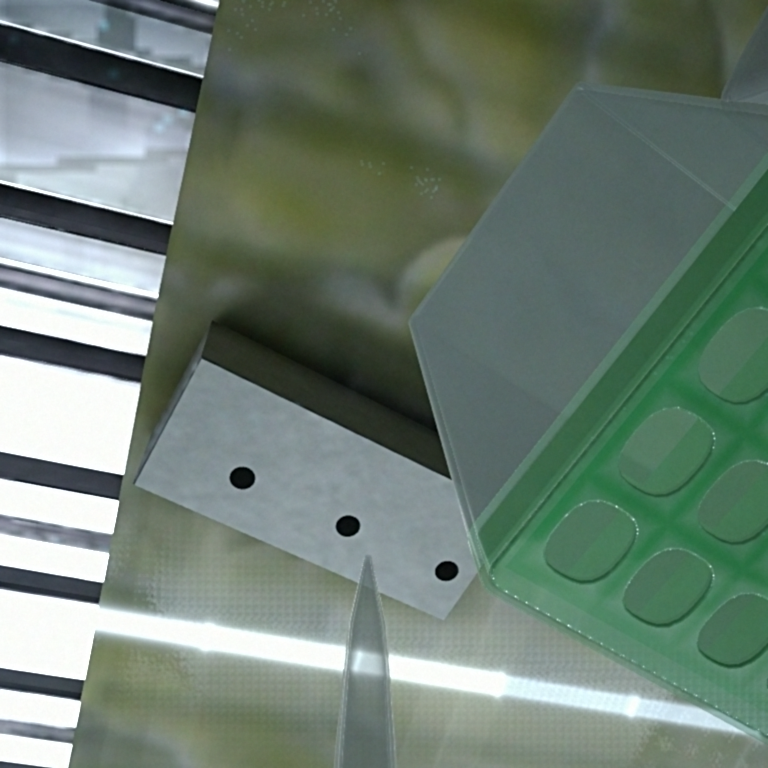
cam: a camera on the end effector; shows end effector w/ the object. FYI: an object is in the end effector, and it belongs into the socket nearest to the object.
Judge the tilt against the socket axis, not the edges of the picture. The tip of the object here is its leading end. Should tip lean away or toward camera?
toward
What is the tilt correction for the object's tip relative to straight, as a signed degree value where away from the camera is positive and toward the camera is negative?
-9°
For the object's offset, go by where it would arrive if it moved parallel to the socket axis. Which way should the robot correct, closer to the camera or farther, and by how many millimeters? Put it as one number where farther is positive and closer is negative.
+5.7 mm
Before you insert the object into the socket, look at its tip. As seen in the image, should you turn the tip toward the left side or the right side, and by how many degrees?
The left side, 3 degrees
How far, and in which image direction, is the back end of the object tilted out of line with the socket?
3° to the left
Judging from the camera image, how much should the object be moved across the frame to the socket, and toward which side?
4.4 mm toward the left
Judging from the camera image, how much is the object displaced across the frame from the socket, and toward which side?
4.4 mm toward the right
